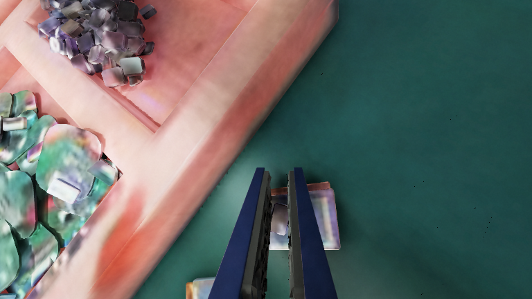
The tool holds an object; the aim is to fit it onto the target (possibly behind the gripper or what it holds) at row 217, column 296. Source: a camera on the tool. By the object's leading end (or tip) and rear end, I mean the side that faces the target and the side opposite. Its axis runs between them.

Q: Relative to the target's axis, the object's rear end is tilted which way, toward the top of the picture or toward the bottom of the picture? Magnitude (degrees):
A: Hard to tell from this view: somewhere between 7.0° up and 33.0° down. I'd look again from closer, or from another side.
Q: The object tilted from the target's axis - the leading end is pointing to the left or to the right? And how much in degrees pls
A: Hard to tell from this view: probably between 18.0° left and 23.0° right. I'd look again from closer, or from another side.
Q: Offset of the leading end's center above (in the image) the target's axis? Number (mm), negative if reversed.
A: -0.3
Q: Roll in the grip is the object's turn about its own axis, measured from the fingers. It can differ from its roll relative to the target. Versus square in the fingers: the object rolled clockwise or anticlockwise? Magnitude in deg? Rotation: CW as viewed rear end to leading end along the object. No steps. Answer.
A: clockwise, 13.6°
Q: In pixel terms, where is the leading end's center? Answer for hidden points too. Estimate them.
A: (280, 218)
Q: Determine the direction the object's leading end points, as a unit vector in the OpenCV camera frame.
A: [0.10, 0.17, 0.98]
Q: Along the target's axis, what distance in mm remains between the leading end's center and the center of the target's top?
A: Can't tell exactly from nearly end-on: about 0 to 9 mm. A side view would help.
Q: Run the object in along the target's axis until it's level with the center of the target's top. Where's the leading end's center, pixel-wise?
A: (281, 217)
